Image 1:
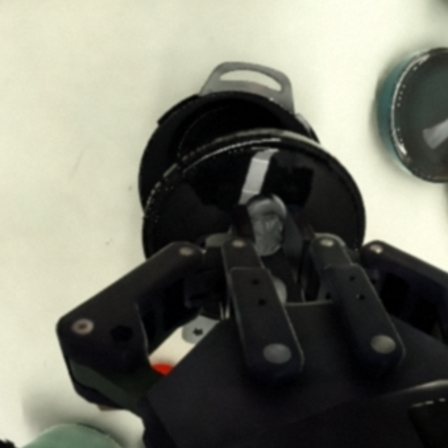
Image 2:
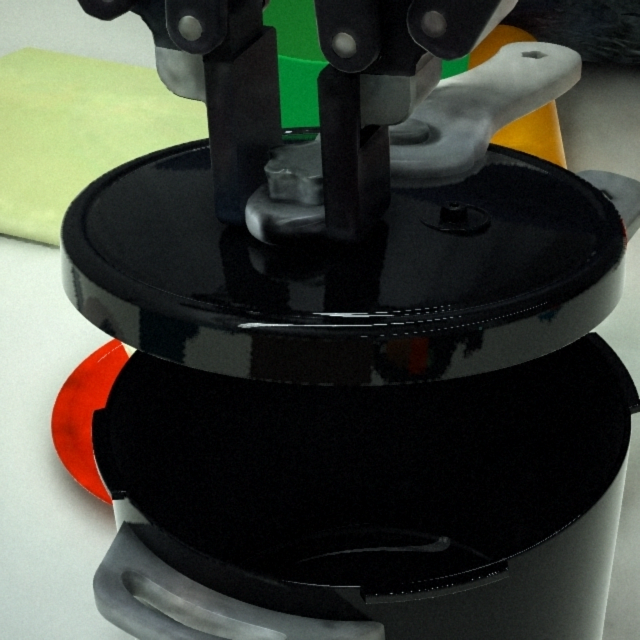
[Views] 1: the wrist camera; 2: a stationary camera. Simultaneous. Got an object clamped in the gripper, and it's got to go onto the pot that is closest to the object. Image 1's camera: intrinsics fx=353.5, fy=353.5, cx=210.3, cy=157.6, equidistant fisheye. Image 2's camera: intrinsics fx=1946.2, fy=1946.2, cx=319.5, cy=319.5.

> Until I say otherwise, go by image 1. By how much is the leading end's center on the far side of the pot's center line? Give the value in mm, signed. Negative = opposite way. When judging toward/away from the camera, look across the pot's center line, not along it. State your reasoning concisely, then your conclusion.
Image 1: leading end at (255, 235), pot at (231, 187)
Image 2: leading end at (342, 265), pot at (366, 408)
Let g be the gap along the axis, d the offset away from image 1's camera, and s the offset to the right in image 1
s ≈ 10.2 mm
In image 1 it looks 27.0 mm out along the axis: 0.26 g + 0.96 d - 0.09 s = 27.0
In image 2 it looks 31.5 mm out along the axis: 0.8 g + 0.59 d + 0.14 s = 31.5
Solving: g = 20.2 mm, d = 23.6 mm
Answer: 23.6
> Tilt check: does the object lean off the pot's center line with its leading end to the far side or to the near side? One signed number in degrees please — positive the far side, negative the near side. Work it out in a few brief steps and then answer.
If it were straight, the object would be seen about 23° from end-on
It's seen about 34° from end-on
Its rear end leans 34 - 23 = 11° to the far side, so its leading end points to the near side
Answer: -11
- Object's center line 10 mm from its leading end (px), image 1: (256, 245)
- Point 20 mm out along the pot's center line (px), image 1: (231, 197)
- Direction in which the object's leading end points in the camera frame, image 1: [0.01, -0.35, 0.94]
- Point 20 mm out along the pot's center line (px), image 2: (365, 331)
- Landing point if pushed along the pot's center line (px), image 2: (344, 340)
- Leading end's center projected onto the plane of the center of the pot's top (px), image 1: (252, 222)
